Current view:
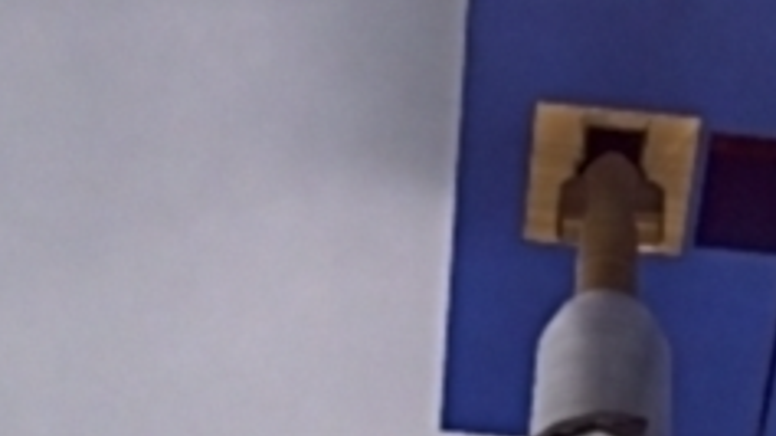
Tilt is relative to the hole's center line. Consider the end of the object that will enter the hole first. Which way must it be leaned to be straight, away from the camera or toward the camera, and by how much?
Away from the camera, 6°

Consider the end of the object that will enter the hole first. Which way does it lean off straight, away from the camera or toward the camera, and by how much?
Toward the camera, 6°

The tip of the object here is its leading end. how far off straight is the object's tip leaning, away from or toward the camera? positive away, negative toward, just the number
-6°

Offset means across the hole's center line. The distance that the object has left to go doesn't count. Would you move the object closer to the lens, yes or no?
No
